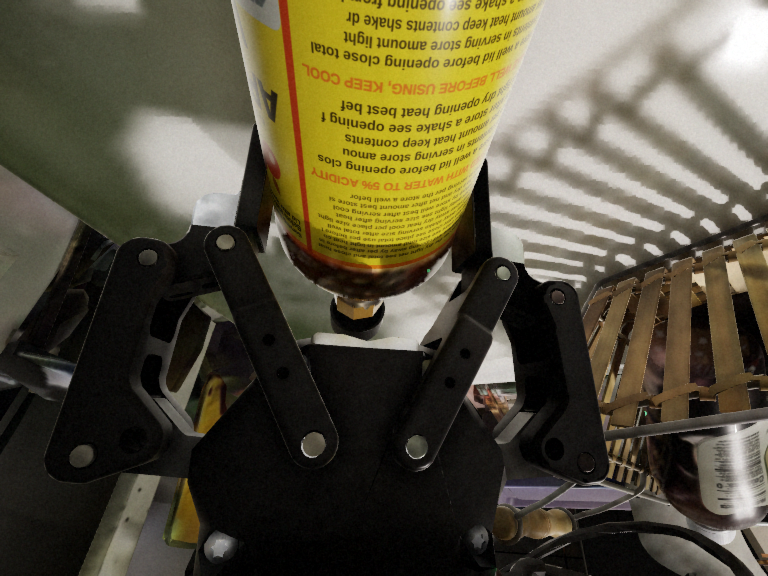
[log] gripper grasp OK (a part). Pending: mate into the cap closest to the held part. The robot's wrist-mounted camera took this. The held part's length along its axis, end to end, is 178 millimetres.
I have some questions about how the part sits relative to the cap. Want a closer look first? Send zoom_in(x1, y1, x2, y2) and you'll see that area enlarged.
zoom_in(240, 170, 460, 390)
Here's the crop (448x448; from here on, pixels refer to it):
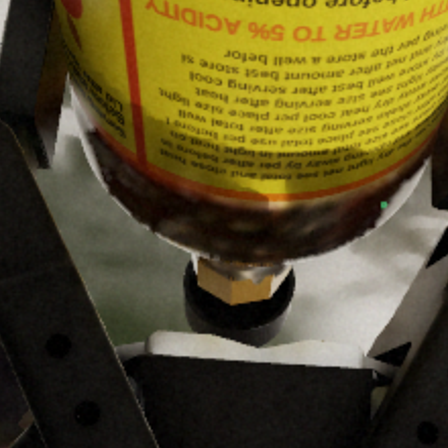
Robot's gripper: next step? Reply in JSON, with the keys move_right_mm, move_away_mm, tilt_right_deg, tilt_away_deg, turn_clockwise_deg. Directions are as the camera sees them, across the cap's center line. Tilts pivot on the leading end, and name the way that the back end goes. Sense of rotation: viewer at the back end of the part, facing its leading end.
{"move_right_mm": 0.2, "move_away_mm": 1.6, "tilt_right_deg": 1, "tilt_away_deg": 0, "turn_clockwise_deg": 0}
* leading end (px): [240, 262]
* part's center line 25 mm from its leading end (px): [244, 206]
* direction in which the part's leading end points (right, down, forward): [-0.10, 0.54, 0.84]
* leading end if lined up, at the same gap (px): [241, 257]
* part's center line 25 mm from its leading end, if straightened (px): [246, 206]
